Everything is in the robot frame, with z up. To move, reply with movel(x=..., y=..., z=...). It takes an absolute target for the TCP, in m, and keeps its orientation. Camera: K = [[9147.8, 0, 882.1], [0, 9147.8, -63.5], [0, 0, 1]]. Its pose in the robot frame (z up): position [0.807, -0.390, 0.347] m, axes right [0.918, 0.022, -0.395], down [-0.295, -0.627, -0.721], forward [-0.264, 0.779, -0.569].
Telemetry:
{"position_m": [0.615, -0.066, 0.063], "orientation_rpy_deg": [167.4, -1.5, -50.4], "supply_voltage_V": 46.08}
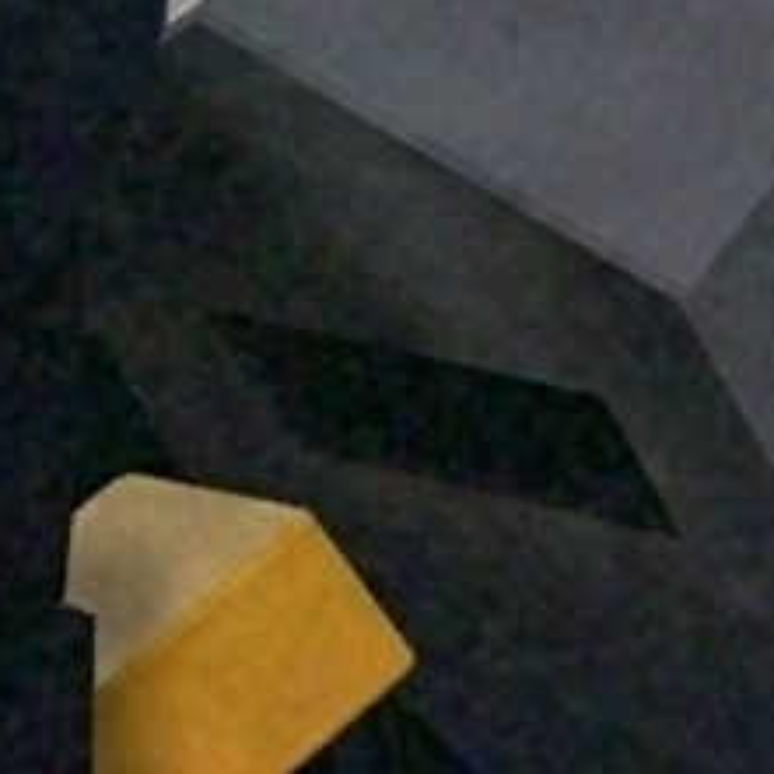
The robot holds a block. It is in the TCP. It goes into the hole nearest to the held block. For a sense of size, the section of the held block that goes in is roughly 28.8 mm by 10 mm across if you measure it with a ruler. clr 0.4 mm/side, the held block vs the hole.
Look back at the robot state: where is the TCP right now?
[0.615, -0.066, 0.063]

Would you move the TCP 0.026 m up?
movel(x=0.615, y=-0.066, z=0.089)

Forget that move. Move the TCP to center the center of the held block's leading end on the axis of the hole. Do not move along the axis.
movel(x=0.615, y=-0.066, z=0.060)
